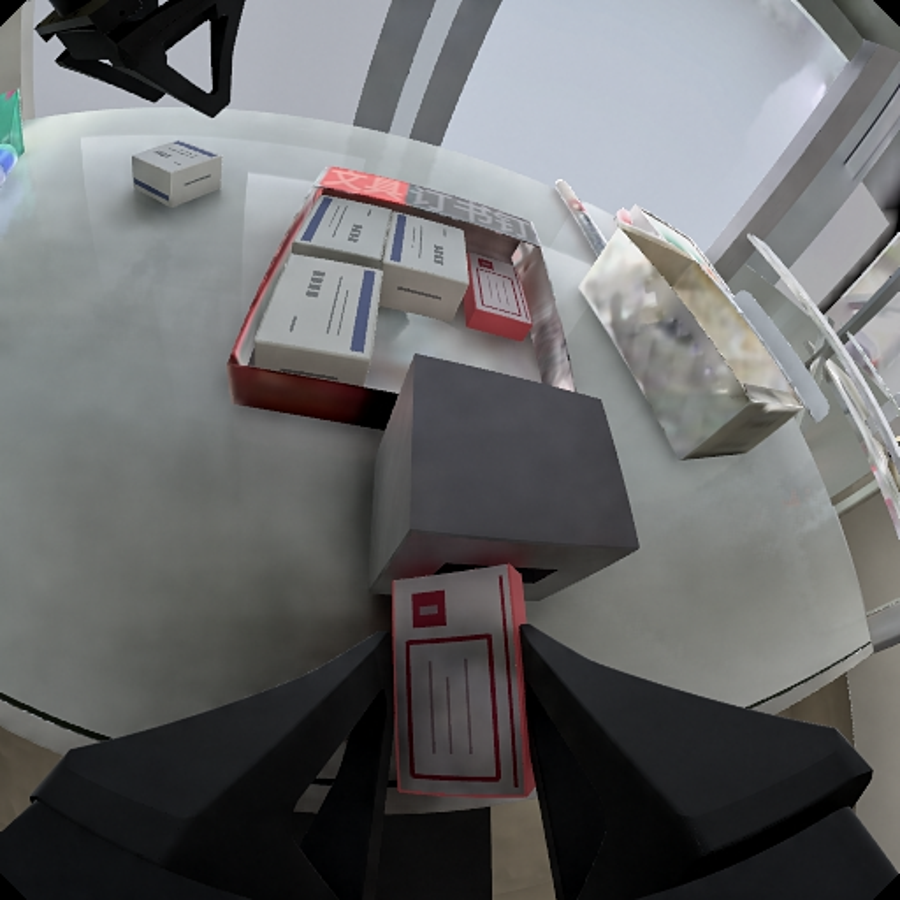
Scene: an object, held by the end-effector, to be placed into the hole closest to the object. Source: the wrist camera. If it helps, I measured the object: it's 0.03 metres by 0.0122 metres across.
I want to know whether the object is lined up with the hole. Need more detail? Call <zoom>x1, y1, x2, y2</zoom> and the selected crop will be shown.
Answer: <zoom>210, 480, 630, 900</zoom>
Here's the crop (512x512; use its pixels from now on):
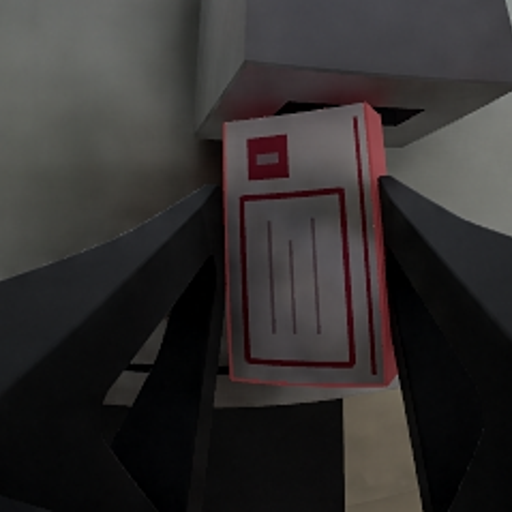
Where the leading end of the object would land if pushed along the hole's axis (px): (301, 112)
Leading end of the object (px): (302, 119)
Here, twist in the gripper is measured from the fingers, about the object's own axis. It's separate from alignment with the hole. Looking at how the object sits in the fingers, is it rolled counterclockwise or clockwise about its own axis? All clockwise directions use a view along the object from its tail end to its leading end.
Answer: Counterclockwise
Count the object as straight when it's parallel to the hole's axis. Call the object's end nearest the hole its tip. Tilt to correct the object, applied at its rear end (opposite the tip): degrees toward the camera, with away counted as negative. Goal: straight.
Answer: 2°
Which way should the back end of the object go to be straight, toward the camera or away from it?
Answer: Toward the camera, by 2°.
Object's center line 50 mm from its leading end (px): (315, 364)
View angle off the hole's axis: 74 degrees
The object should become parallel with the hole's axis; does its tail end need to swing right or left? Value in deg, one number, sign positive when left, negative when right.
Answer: 1
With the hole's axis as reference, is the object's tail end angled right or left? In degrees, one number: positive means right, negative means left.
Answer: 1
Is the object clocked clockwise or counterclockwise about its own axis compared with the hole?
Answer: Counterclockwise
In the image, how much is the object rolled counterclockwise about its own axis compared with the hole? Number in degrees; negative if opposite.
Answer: 41
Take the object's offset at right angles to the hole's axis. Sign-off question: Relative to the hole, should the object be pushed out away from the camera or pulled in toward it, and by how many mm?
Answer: Out away from the camera, 4 mm
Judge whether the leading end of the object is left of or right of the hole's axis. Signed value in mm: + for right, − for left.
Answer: -10
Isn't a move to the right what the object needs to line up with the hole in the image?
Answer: Yes
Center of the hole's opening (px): (348, 115)
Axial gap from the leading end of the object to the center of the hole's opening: 2 mm
